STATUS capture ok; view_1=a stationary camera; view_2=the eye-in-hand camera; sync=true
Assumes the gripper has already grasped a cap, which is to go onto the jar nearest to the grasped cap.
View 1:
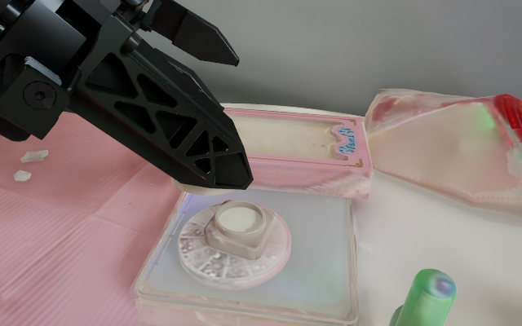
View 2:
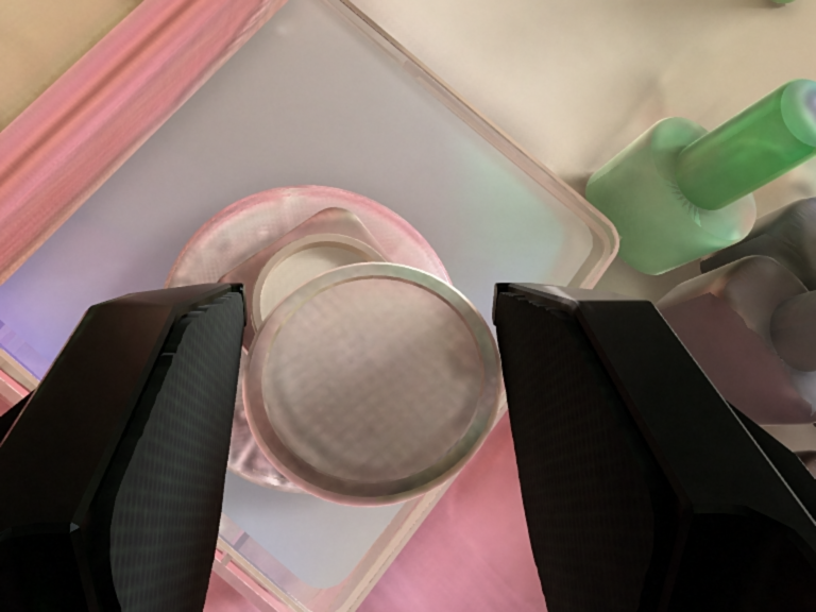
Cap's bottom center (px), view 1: [206, 179]
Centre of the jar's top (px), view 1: [240, 215]
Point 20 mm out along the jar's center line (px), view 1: [240, 184]
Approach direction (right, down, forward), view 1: [-0.02, 0.83, 0.56]
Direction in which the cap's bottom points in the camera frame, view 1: [-0.07, 0.92, 0.38]
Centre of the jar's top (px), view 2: [328, 301]
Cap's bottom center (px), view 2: [373, 387]
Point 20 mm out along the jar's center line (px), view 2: [345, 273]
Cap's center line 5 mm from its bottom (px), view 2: [374, 377]
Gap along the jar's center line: 30.5 mm
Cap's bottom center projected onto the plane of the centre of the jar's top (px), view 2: [340, 404]
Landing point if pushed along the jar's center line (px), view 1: [210, 230]

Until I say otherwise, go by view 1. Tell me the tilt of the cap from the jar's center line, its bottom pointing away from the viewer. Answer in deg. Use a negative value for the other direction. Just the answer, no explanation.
-11

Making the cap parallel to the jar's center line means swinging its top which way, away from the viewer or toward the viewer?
Toward

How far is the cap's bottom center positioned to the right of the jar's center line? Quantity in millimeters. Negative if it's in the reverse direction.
-15.0

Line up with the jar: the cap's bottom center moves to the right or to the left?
Right

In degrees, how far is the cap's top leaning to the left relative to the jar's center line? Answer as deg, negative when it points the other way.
-4

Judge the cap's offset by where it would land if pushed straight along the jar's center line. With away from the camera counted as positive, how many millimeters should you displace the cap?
9.3 mm

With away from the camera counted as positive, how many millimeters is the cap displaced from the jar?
-9.3 mm

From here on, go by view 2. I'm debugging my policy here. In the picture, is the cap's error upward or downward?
Downward
